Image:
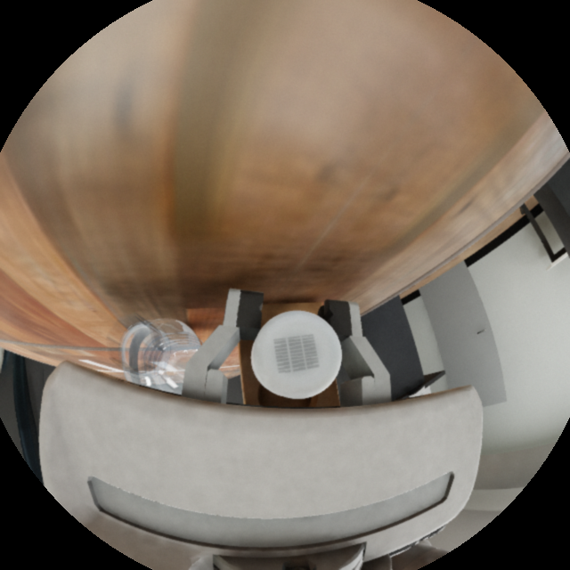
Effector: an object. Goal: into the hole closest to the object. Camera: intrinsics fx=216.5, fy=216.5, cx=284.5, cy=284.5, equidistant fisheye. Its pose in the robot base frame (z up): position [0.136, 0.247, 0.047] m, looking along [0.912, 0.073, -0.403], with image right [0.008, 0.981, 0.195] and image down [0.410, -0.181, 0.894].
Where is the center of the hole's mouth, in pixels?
(289, 394)
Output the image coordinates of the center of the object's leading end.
(290, 357)
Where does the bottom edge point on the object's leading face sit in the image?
(290, 396)
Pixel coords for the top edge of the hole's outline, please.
(288, 364)
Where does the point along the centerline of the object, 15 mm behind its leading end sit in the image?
(298, 354)
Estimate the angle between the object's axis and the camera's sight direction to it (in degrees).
12°
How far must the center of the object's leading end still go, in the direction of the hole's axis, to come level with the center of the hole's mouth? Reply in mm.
Unclear when looking along the axis: probably 29 to 42 mm. A look from the side would help.
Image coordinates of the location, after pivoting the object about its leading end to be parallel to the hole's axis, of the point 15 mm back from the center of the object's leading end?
(300, 352)
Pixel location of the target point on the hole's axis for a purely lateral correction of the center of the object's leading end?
(308, 397)
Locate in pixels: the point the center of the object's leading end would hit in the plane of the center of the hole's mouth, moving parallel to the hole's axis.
(275, 365)
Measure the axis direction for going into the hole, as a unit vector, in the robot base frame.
[0.97, -0.23, 0.00]
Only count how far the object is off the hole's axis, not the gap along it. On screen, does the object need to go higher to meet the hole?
No
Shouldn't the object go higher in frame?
No
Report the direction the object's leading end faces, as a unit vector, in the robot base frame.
[0.98, -0.17, -0.03]
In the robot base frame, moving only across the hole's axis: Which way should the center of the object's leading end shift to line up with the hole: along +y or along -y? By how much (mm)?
+y, 4.1 mm
